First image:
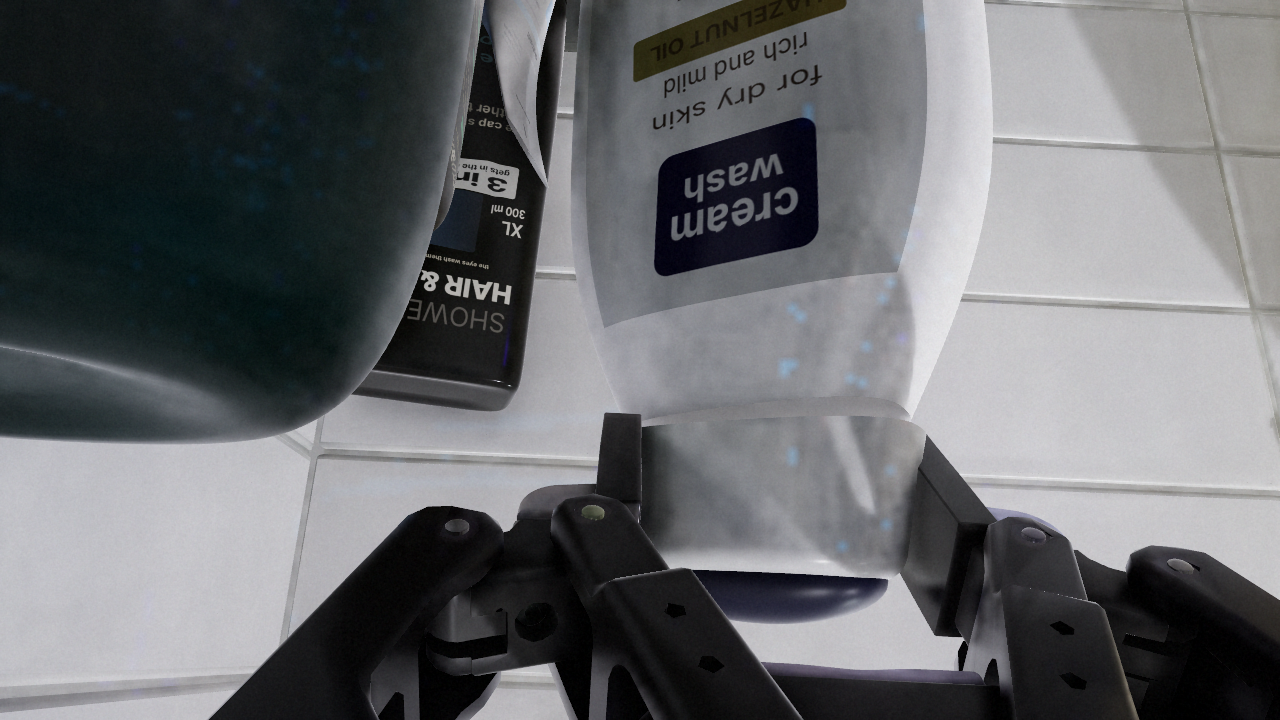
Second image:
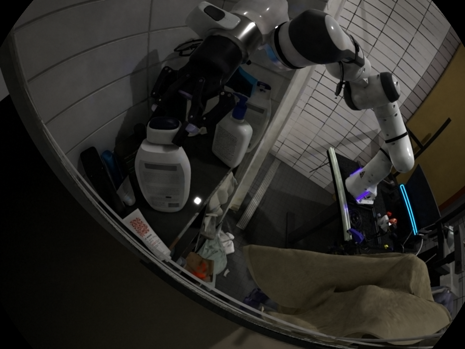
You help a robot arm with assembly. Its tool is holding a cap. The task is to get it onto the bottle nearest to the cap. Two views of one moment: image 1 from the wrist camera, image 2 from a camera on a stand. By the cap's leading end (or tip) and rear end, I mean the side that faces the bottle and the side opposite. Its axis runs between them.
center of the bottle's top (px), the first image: [762, 426]
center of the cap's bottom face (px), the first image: [763, 435]
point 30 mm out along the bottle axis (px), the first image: [764, 571]
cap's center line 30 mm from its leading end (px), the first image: [761, 596]
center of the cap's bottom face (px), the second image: [165, 136]
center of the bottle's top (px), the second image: [160, 144]
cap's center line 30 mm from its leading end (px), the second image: [163, 121]
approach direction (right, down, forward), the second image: [-0.24, 0.57, 0.78]
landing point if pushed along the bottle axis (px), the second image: [165, 138]
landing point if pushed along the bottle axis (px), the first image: [763, 406]

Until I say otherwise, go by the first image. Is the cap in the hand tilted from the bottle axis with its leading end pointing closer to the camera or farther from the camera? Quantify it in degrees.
closer, 5 degrees

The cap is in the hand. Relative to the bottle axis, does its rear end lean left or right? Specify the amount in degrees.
left, 1 degree

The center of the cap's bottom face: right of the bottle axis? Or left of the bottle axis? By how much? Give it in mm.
0 mm

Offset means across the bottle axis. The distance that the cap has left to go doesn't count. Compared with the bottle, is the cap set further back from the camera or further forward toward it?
Further forward

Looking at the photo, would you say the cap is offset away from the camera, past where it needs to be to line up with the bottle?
No
